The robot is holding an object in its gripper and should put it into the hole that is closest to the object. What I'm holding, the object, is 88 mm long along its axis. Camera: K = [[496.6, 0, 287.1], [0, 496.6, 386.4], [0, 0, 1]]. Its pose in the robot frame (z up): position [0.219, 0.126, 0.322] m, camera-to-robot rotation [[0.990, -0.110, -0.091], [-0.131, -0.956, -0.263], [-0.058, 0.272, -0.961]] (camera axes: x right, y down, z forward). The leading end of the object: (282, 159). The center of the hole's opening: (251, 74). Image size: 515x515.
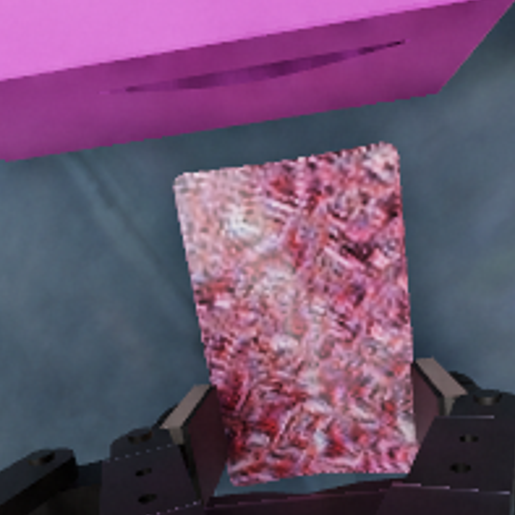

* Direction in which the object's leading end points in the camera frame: [-0.14, -0.95, -0.28]
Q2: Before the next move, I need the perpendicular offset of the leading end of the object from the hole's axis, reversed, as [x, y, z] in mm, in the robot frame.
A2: [-2.4, 0.0, 27.8]
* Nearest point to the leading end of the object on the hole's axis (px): (260, 137)
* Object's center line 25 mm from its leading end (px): (295, 261)
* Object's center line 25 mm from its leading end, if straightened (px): (295, 261)
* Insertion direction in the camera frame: [-0.13, -0.96, -0.26]
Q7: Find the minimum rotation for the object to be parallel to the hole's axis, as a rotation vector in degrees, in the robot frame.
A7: [-1, 0, -1]
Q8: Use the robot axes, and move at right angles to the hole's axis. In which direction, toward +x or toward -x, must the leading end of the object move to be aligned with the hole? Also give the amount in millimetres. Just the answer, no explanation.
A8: -x, 2.4 mm
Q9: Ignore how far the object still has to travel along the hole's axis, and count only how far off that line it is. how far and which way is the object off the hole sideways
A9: 4.2 mm right
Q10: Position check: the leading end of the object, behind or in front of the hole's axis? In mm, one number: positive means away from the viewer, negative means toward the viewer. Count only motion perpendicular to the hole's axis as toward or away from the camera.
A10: 27.6
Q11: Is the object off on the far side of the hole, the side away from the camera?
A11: Yes
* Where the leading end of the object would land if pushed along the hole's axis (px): (276, 110)
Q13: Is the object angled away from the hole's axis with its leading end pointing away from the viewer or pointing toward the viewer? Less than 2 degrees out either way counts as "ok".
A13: ok
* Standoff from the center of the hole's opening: 10.9 mm
